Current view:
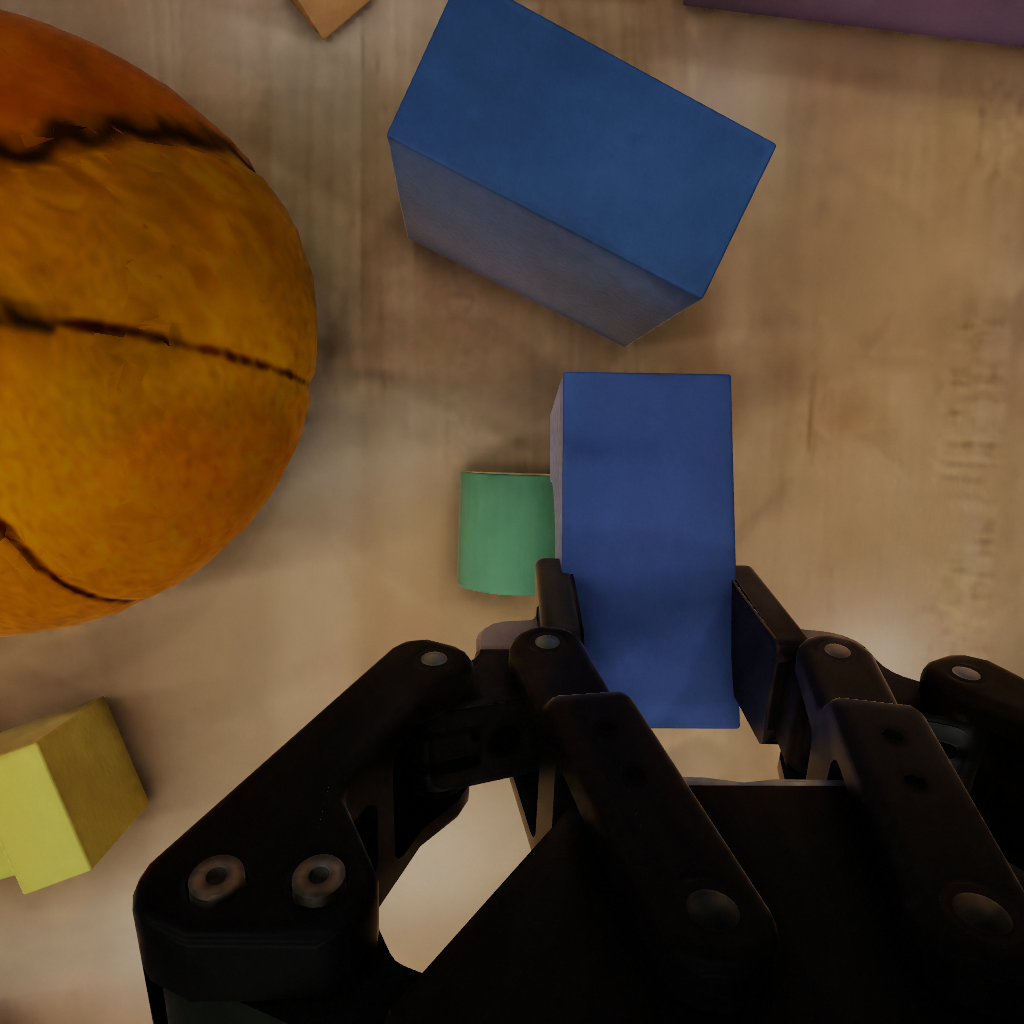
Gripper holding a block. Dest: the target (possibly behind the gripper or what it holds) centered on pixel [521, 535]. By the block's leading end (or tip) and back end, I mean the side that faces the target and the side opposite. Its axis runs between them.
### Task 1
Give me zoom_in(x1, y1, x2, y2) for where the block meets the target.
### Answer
zoom_in(390, 290, 870, 770)
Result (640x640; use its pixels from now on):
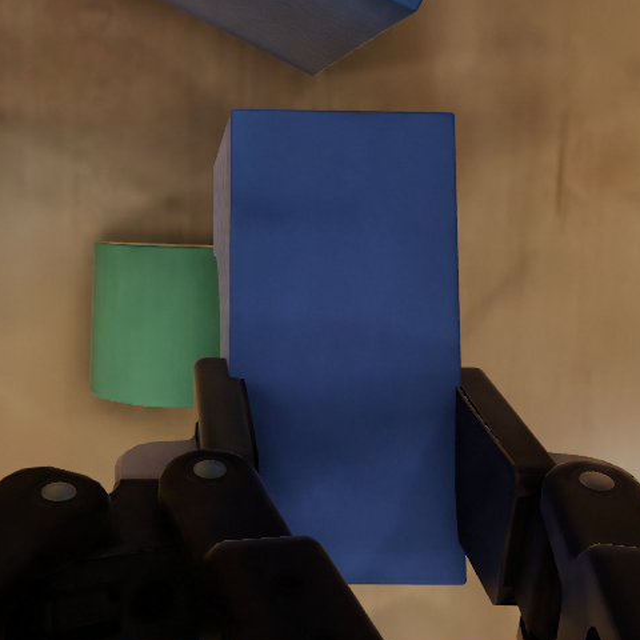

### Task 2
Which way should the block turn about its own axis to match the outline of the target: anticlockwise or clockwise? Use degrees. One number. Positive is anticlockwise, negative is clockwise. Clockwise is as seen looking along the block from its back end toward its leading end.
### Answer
0

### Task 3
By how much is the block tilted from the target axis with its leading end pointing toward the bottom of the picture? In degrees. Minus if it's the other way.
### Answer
11

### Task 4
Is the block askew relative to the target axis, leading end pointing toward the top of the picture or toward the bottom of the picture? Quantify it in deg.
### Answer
11° down

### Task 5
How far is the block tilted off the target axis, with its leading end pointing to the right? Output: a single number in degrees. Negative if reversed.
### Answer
3

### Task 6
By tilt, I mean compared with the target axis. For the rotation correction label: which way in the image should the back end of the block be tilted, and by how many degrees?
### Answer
Right, 3°

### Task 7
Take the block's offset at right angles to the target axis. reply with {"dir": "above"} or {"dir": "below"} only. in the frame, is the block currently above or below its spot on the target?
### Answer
{"dir": "below"}
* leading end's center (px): (305, 353)
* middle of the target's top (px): (175, 327)
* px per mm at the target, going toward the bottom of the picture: 4.6
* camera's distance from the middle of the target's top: 21.8 cm
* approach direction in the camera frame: [-0.07, -0.08, 0.99]
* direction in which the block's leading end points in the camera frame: [-0.03, 0.11, 0.99]

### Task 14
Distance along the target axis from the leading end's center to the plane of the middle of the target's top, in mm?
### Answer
Hard to tell when looking along the axis: about 21 to 44 mm. A look from the side would settle it.
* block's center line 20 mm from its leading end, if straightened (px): (330, 368)
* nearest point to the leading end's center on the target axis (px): (186, 342)
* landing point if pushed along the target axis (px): (281, 337)
